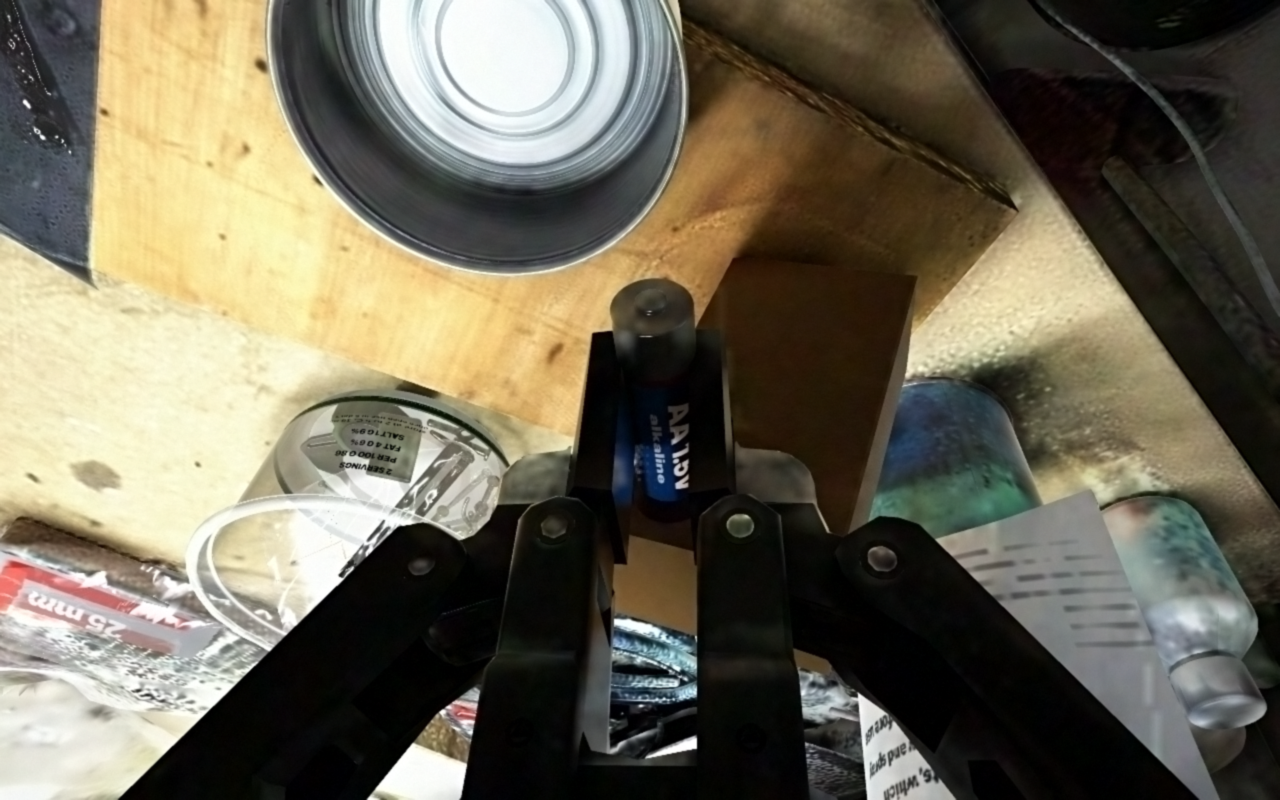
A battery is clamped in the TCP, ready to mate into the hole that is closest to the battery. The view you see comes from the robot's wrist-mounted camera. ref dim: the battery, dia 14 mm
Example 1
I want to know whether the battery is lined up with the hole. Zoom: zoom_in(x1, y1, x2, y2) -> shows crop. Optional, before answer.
zoom_in(460, 200, 810, 550)
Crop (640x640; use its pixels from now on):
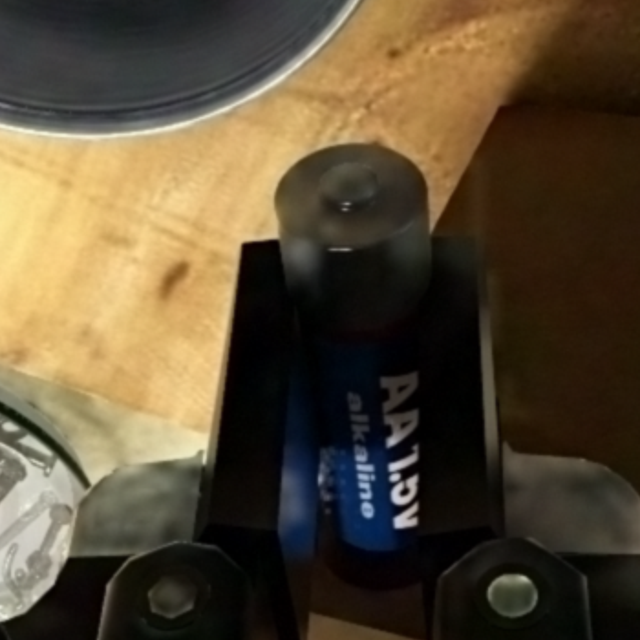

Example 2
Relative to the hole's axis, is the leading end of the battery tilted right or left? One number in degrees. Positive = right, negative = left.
-3

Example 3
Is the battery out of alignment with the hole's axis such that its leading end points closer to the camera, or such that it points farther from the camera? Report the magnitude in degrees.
6° farther

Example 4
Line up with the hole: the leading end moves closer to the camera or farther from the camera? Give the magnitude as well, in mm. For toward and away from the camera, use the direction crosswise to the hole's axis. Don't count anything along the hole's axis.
1.8 mm closer

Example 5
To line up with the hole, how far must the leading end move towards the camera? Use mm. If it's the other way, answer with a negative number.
1.8
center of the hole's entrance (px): [387, 533]
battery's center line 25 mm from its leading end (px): [368, 363]
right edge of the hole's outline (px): [457, 520]
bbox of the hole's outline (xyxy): [318, 480, 458, 590]
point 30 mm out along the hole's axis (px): [352, 348]
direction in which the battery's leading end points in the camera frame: [0.09, 0.64, 0.76]
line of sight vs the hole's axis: 40°
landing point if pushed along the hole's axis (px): [386, 521]
